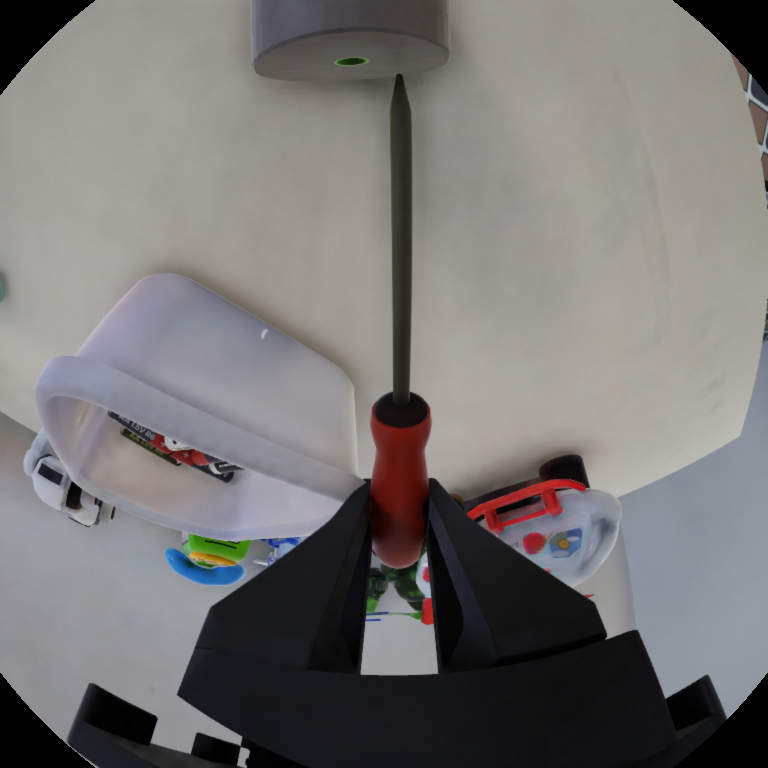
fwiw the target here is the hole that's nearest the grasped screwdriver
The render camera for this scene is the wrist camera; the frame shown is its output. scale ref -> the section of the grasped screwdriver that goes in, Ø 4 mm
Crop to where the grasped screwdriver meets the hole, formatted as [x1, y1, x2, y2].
[320, 40, 500, 220]
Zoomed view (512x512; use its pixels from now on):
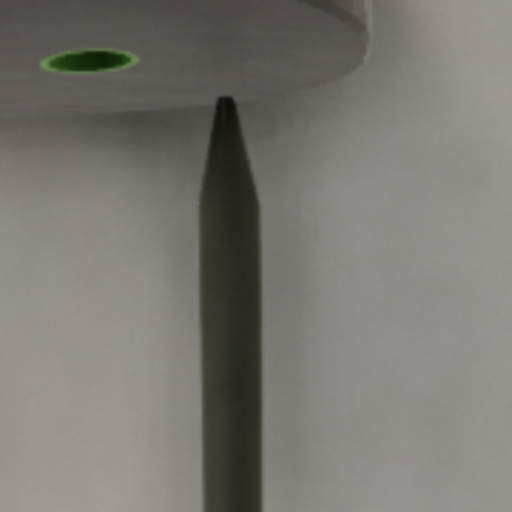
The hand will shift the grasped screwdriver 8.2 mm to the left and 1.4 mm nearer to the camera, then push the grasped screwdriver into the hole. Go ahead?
No. Tilt the grasped screwdriver's rear end 6° further from the camera, pivoting on its leading end. Then make that move, and slide it straight in.
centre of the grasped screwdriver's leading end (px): (225, 98)
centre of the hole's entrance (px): (89, 61)
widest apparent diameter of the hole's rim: 82 px
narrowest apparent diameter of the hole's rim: 19 px
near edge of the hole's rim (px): (86, 51)
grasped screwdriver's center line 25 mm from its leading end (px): (232, 457)
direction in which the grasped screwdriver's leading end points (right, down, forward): [-0.02, -0.83, -0.56]
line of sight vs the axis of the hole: 74°
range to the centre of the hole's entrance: 6.6 cm
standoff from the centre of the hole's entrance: 2.6 mm
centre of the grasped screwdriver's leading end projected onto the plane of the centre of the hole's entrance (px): (224, 62)
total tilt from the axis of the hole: 6°
